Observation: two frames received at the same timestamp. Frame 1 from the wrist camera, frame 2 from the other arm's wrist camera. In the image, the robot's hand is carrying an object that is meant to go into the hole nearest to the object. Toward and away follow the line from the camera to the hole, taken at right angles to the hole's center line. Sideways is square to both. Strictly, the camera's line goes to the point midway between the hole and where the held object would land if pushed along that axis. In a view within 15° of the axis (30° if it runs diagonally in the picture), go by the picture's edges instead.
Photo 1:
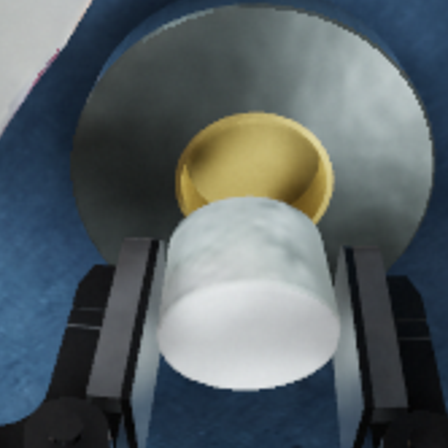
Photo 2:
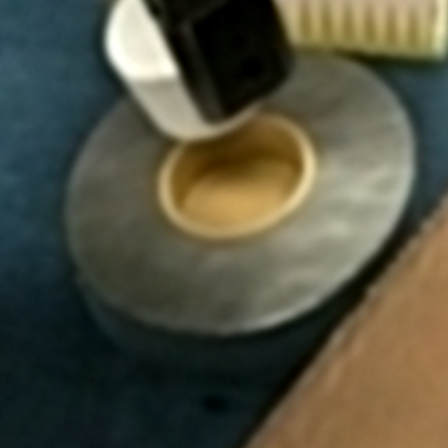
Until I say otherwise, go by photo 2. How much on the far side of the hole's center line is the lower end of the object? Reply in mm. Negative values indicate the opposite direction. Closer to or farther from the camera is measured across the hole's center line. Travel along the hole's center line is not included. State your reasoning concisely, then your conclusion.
Photo 2: leading end at (214, 79), hole at (236, 172)
Photo 1: leading end at (245, 250), hole at (254, 185)
Let g be the gap along the axis, d the offset away from photo 2's camera, and s the offset to the right in photo 2
s ≈ -0.7 mm
In photo 2 it looks 20.4 mm out along the axis: 0.69 g + 0.72 d = 20.4
In photo 1 it looks -2.5 mm across the axis (right is positive): -0.94 d + 0.35 s = -2.5
Solving: g = 27.1 mm, d = 2.4 mm
Answer: 2.4
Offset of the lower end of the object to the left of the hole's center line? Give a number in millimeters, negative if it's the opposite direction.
0.7
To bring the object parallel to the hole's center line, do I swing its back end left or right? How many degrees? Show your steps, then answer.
Leading end at (214, 79)
10 mm back along its center line: (199, 50)
If it were straight, that would be at (207, 44)
The difference has a component of 9.6 px left
At about 4.64 px/mm, that's 9.6 / 4.64 = 2.1 mm
Its back end leans asin(2.1 / 10) = 12° that way, so its leading end points right
Answer: right, 12°
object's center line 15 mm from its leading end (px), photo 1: (248, 308)
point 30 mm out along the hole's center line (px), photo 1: (258, 258)
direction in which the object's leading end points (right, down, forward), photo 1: [-0.01, -0.57, 0.82]
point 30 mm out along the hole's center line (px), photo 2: (216, 76)
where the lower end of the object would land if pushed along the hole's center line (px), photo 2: (231, 165)
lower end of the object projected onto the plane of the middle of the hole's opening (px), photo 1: (243, 185)
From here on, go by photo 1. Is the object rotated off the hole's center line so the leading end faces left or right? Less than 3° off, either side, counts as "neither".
neither
